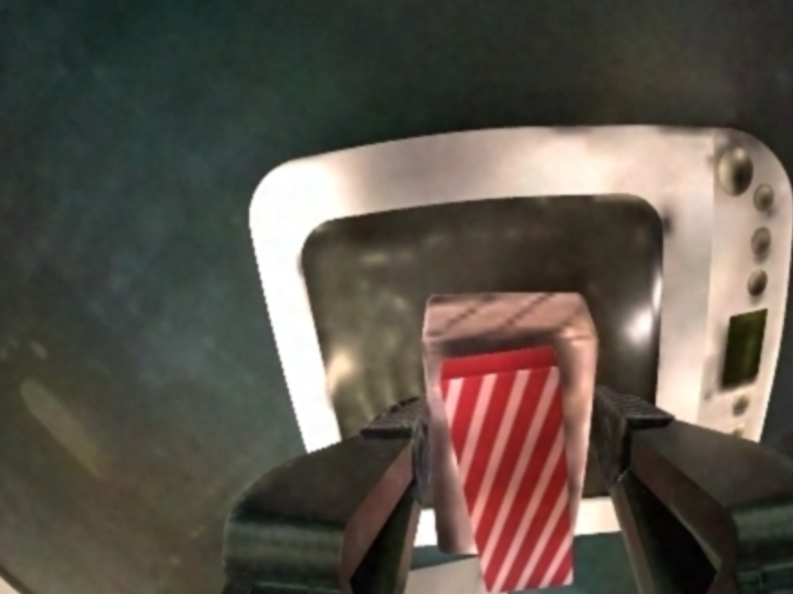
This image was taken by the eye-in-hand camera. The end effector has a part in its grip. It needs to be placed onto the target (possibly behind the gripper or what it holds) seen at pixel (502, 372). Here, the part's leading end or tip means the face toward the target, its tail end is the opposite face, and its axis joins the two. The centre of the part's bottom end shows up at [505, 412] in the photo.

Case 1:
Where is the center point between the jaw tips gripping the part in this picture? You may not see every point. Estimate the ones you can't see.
[509, 424]
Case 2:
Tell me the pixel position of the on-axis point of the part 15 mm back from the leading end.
[507, 449]
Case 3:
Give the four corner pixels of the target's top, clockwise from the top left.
[235, 166], [729, 125], [689, 523], [338, 550]
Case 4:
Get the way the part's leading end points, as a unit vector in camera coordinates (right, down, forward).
[-0.01, -0.57, 0.82]
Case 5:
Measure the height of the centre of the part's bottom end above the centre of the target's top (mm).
37
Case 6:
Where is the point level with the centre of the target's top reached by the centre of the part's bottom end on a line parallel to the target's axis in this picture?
[499, 353]
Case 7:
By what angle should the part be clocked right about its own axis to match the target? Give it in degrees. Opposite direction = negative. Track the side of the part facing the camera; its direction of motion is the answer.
-5
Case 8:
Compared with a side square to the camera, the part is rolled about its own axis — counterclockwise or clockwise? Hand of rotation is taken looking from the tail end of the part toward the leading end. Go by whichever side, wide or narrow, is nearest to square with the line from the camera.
Clockwise
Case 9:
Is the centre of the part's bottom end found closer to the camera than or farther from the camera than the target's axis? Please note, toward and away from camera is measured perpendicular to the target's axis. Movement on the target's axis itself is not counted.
Closer
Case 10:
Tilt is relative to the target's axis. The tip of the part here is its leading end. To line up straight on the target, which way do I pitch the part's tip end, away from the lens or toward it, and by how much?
Away from the lens, 6°
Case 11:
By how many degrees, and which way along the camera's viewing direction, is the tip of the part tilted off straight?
6° toward the camera
